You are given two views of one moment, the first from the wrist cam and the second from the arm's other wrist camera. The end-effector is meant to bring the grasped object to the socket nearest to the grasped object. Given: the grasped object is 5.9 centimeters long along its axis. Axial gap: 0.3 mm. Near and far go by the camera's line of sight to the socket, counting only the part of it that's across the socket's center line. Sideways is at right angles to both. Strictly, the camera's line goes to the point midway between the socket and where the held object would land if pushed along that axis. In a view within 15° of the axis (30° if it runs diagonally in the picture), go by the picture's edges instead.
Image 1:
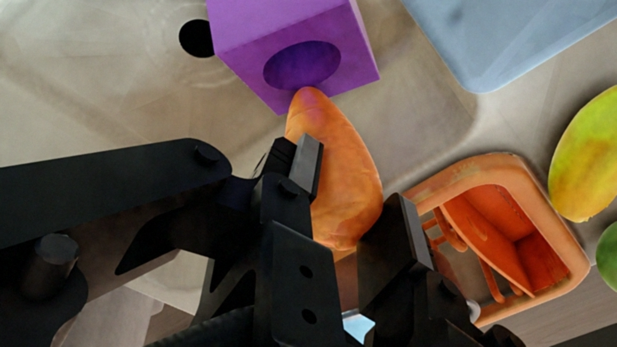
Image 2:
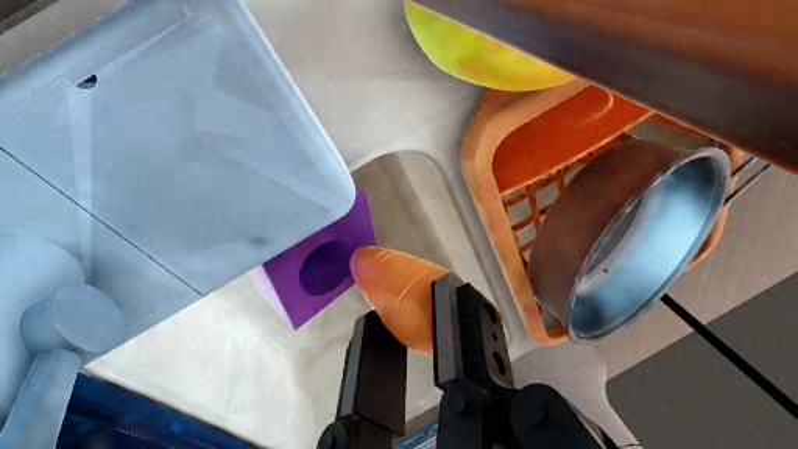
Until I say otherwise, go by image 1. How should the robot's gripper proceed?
Shift the grasped object 13.9 mm toward the camera. Then push it straight in.
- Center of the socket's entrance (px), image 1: [302, 67]
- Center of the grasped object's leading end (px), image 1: [306, 89]
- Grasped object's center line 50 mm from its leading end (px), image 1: [341, 221]
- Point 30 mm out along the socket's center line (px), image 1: [322, 149]
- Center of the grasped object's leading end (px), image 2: [355, 255]
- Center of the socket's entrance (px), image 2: [328, 267]
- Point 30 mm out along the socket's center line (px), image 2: [377, 308]
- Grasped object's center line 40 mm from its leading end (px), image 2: [423, 305]
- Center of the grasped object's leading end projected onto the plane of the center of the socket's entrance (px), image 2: [354, 254]
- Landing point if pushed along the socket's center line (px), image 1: [306, 88]
